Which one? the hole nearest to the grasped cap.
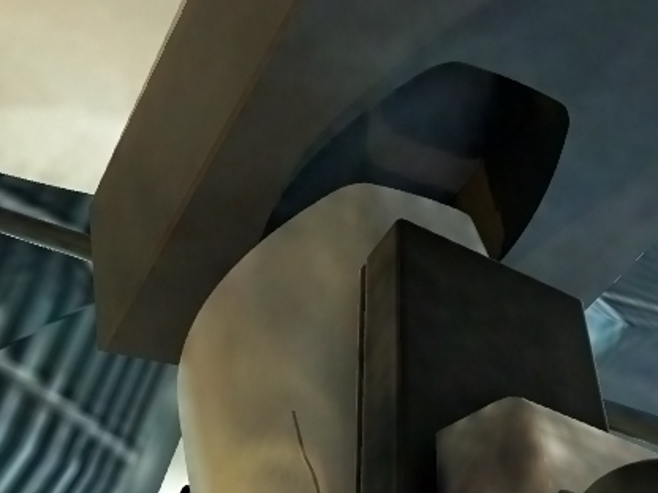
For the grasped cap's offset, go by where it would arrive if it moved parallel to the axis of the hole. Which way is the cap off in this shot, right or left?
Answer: It's off to the left.
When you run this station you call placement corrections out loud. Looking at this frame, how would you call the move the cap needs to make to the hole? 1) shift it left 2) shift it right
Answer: 2
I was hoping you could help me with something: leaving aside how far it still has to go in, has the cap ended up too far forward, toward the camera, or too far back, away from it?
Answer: back
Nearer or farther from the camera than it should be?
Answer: farther
